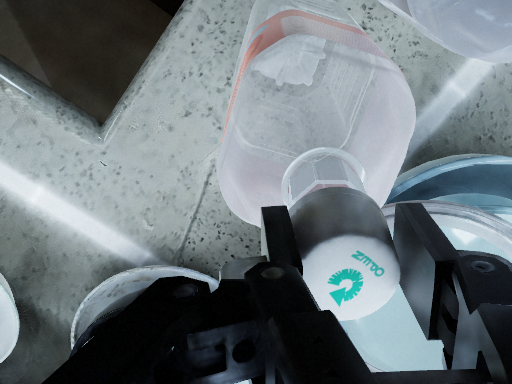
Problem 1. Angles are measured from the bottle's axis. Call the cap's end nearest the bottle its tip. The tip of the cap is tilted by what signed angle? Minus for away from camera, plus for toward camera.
+5°
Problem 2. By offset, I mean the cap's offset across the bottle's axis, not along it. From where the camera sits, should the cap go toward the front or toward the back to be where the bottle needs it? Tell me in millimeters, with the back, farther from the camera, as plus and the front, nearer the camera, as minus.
+4.4 mm
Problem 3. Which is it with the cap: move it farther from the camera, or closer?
Move it farther from the camera, 4.4 mm.
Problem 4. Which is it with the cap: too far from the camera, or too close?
Too close to the camera, 4.4 mm.
